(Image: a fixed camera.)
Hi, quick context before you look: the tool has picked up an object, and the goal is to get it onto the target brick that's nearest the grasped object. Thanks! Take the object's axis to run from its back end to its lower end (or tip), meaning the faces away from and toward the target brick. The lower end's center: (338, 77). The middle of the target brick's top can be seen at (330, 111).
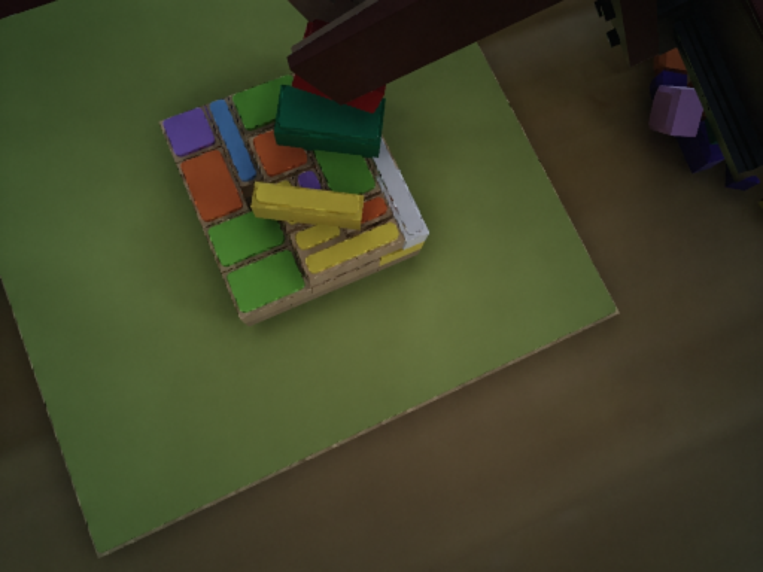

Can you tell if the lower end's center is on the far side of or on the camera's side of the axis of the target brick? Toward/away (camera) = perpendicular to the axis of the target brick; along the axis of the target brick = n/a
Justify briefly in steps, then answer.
Lower end at (338, 77), target brick at (330, 111)
Gap along the axis ≈ 9.8 mm
Pushed straight on, it lands at (338, 95)
Its miss has a component of 16.2 px away from the camera
Scale that way ≈ 3.09 px/mm
Offset = 16.2 / 3.09 = 5.2 mm
Answer: far side
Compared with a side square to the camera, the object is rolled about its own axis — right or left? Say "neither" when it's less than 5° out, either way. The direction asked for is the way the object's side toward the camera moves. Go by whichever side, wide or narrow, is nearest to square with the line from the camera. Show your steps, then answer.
Across its lower end, its midline runs from (296, 63) to (377, 91)
Square to the camera, that would run from (298, 58) to (376, 95)
So it's rolled about 8° right
Answer: right
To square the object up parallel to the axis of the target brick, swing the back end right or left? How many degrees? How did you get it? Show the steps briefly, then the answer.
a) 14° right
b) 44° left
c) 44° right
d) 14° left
Lower end at (338, 77)
10 mm back along its center line: (347, 54)
If it were straight, that would be at (337, 56)
The difference has a component of 9.6 px right
At about 3.78 px/mm, that's 9.6 / 3.78 = 2.5 mm
Its back end leans asin(2.5 / 10) = 14° that way, so its lower end points left
Answer: d
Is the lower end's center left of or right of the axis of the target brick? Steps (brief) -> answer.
Lower end at (338, 77), target brick at (330, 111)
Gap along the axis ≈ 9.8 mm
Pushed straight on, it lands at (338, 95)
Its miss has a component of 8.3 px right
Scale that way ≈ 3.38 px/mm
Offset = 8.3 / 3.38 = 2.5 mm
Answer: right
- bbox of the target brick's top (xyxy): [276, 84, 382, 139]
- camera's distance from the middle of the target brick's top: 17.9 cm
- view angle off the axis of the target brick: 28°
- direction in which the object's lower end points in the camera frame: [-0.32, 0.28, 0.91]
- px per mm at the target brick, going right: 3.4
